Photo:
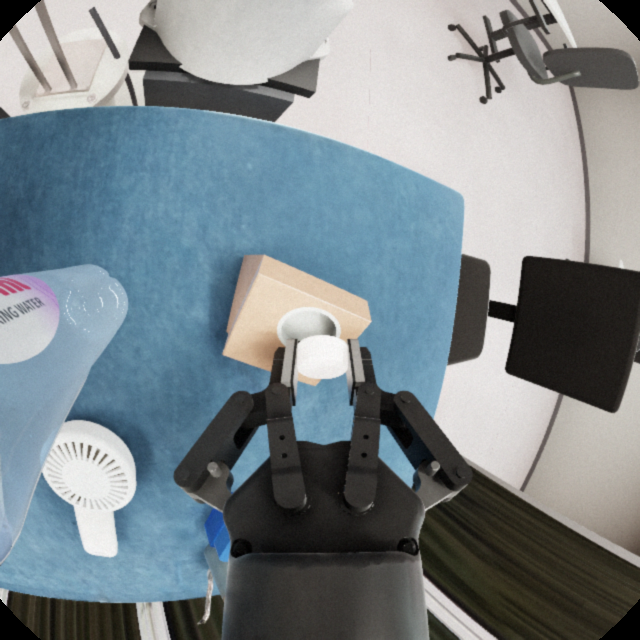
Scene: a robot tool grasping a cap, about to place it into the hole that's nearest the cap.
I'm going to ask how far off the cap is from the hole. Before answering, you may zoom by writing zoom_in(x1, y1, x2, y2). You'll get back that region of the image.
zoom_in(260, 270, 390, 400)
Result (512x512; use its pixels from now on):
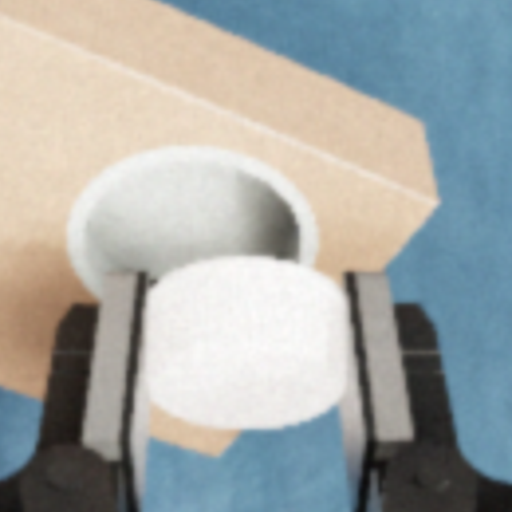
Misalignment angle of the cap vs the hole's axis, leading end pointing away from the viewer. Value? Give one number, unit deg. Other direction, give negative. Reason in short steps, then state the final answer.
If it were straight, the cap would be seen about 46° from end-on
It's seen about 61° from end-on
Its tail end leans 61 - 46 = 15° away from the viewer, so its leading end points toward the viewer
Final answer: -15
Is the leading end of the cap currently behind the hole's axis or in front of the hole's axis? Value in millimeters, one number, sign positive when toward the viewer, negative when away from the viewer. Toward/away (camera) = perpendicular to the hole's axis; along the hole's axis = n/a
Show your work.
Leading end at (245, 308), hole at (192, 245)
Gap along the axis ≈ 15.8 mm
Pushed straight in, it lands at (244, 241)
Its miss has a component of 4.2 px toward the viewer
Scale that way ≈ 4.3 px/mm
Offset = 4.2 / 4.3 = 1.0 mm
Final answer: 1.0
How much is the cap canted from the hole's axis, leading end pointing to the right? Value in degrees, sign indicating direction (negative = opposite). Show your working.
Leading end at (245, 308)
10 mm back along its center line: (245, 364)
If it were straight, that would be at (246, 355)
The difference has a component of 1.0 px to the left
At about 6.46 px/mm, that's 1.0 / 6.46 = 0.2 mm
Its tail end leans asin(0.2 / 10) = 1° that way, so its leading end points to the right
Final answer: 1
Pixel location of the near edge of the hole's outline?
(190, 160)
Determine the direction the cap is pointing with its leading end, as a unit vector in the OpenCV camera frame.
[0.01, -0.82, 0.57]
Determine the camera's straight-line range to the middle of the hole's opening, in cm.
19.7 cm
